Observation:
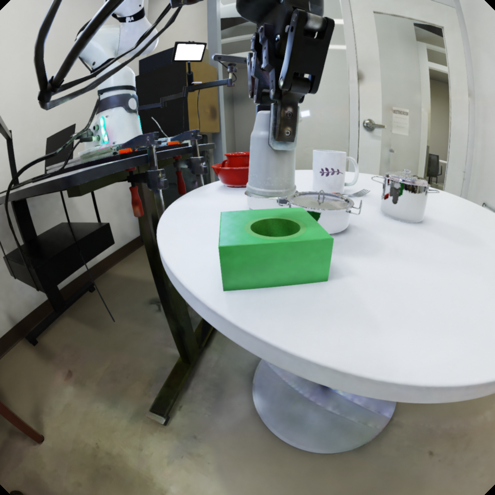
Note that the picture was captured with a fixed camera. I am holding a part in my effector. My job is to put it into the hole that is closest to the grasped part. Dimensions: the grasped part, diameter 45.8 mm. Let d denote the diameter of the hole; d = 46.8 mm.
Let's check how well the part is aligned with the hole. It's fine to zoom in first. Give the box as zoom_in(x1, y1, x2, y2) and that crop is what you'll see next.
zoom_in(220, 120, 350, 250)
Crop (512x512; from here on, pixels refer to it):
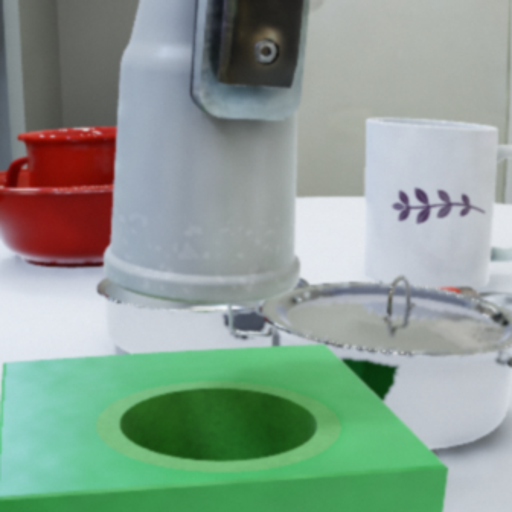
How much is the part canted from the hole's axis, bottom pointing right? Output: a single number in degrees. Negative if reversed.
-3
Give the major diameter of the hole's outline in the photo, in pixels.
197 px
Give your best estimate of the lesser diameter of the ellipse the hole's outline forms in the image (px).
73 px
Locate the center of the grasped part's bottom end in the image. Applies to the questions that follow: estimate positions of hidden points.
(201, 275)
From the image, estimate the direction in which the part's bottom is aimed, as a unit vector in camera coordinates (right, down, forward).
[0.00, 0.86, 0.51]
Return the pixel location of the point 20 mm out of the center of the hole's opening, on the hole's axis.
(218, 340)
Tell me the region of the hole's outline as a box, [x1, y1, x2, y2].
[119, 388, 317, 460]
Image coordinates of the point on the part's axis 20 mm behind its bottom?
(204, 192)
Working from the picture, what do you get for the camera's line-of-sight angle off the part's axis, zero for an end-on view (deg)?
73°
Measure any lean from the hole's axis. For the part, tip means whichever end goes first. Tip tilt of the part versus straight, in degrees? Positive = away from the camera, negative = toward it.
+4°
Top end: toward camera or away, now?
toward
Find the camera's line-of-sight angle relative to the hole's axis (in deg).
69°
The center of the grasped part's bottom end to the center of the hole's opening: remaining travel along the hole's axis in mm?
33.3 mm
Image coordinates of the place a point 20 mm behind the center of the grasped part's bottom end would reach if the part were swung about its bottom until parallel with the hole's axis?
(200, 190)
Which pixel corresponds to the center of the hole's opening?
(218, 421)
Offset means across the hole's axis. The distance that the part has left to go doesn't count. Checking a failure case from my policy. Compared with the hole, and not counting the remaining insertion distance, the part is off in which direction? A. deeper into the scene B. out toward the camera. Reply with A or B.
A
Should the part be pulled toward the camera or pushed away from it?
pulled
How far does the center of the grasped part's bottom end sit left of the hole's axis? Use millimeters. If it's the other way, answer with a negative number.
3.9
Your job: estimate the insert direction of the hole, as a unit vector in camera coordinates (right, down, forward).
[0.04, 0.90, 0.44]
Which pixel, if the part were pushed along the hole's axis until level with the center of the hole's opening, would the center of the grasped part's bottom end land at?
(202, 407)
